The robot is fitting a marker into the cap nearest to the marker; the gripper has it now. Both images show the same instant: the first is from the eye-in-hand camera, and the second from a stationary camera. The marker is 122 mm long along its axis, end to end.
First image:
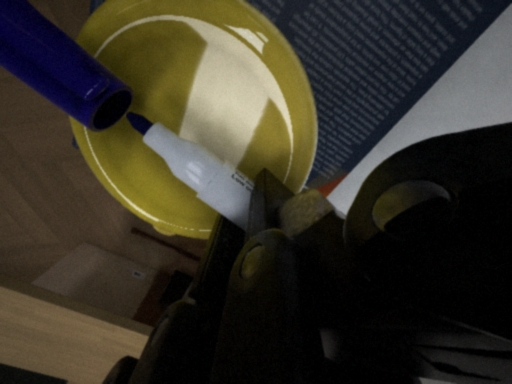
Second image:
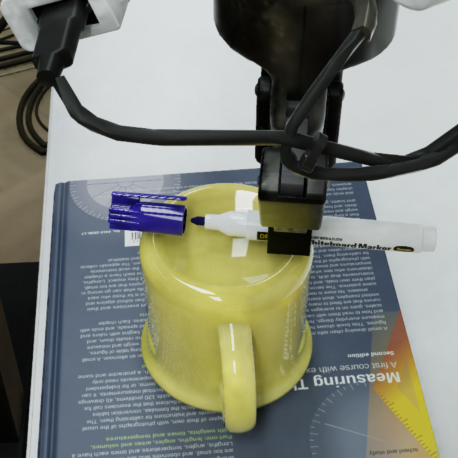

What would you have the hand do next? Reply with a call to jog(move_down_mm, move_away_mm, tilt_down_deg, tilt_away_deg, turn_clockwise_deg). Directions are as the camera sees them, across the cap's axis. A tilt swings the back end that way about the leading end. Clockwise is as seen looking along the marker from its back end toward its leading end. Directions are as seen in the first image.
jog(1.6, 0.2, 0, 1, 0)
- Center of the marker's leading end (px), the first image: (126, 113)
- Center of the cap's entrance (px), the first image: (113, 110)
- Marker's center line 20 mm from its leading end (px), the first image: (188, 160)
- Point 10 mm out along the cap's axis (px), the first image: (147, 136)
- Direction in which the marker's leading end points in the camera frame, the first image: [-0.74, -0.60, -0.30]
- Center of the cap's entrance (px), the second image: (184, 220)
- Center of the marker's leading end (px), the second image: (190, 220)
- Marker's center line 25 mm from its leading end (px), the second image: (239, 224)
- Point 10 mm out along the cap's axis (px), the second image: (204, 222)
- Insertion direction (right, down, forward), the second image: [-0.99, -0.10, 0.07]
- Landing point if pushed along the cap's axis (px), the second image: (185, 219)
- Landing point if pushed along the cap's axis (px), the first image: (117, 105)
